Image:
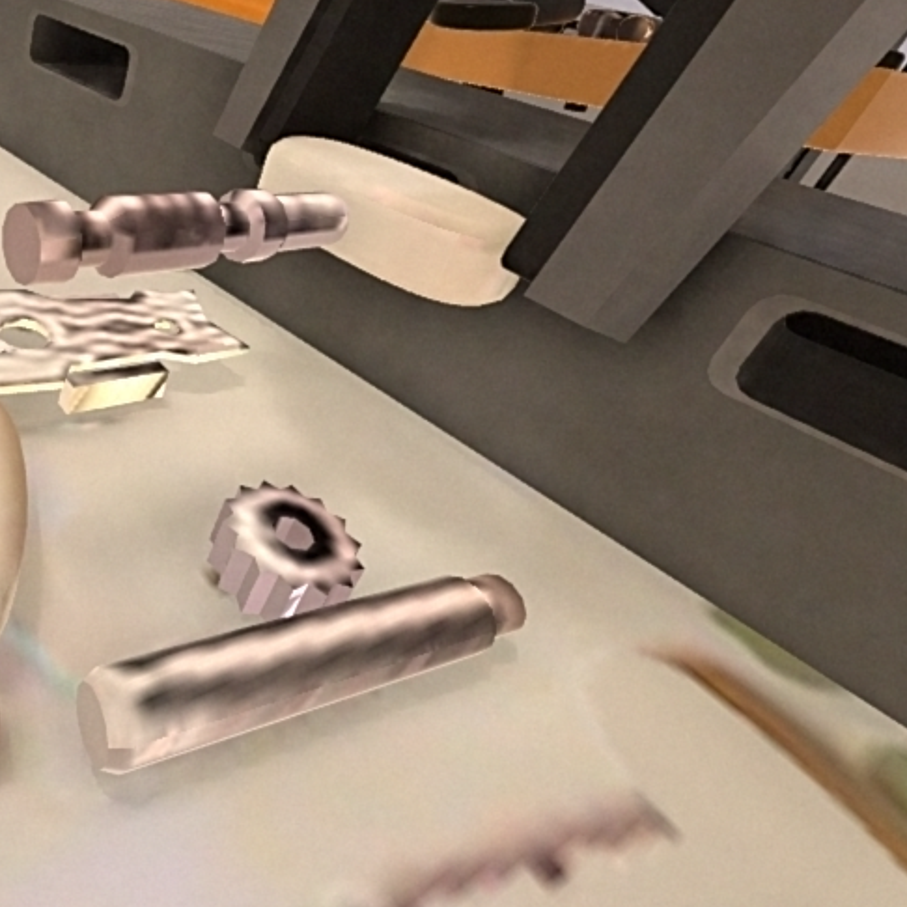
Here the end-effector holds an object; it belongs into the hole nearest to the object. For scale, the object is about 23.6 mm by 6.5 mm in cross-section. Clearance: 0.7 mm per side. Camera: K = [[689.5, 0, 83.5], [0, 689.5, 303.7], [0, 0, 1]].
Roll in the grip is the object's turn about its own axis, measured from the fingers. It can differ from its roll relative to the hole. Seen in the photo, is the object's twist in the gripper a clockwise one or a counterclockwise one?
It's a counterclockwise twist.
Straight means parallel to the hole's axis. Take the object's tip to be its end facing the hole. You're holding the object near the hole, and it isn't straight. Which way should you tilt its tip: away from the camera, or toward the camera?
away
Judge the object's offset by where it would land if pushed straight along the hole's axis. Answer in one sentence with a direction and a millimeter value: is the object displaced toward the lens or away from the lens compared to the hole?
It is displaced 13 mm toward the lens.
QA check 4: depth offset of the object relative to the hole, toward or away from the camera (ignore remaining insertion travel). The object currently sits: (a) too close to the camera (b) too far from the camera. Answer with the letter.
a
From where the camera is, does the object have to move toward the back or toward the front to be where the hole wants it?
back
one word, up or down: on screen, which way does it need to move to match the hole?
up
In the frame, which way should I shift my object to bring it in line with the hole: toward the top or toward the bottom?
top
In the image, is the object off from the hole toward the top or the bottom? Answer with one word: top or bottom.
bottom
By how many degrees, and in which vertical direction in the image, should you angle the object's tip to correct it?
3° up
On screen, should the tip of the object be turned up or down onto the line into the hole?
up
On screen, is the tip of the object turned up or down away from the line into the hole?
down
